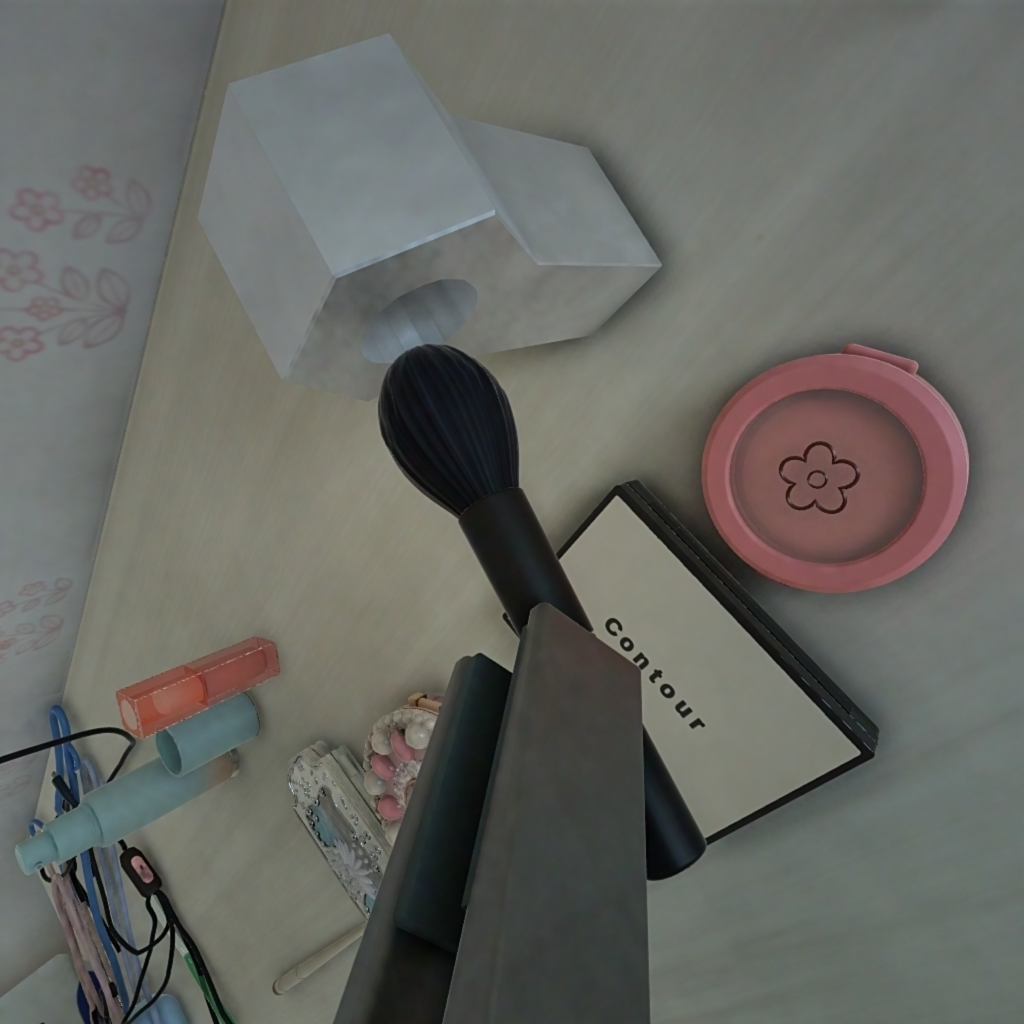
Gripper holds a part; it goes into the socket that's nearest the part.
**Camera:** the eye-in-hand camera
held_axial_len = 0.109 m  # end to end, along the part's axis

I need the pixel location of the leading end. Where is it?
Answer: (413, 357)
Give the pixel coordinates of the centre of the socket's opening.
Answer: (420, 323)
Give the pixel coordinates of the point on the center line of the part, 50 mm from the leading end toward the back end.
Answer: (517, 558)
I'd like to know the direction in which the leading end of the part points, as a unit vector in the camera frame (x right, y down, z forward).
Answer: [-0.45, -0.85, 0.28]
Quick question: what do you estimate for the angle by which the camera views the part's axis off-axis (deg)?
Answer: 58°
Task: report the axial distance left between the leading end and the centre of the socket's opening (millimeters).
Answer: 4.9 mm
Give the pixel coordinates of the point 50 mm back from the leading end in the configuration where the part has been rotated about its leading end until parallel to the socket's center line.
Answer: (525, 559)
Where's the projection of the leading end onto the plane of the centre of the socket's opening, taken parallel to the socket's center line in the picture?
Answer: (402, 339)
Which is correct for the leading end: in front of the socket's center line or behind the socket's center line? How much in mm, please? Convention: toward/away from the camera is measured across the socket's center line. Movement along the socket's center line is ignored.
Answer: behind, 2.2 mm
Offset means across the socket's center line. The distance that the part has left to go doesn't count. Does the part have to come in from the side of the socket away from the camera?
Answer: Yes
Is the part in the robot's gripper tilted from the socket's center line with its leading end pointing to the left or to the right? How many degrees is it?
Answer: right, 1°
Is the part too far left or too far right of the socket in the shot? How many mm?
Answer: Left, 5.0 mm
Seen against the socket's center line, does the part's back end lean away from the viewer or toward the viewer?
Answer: toward
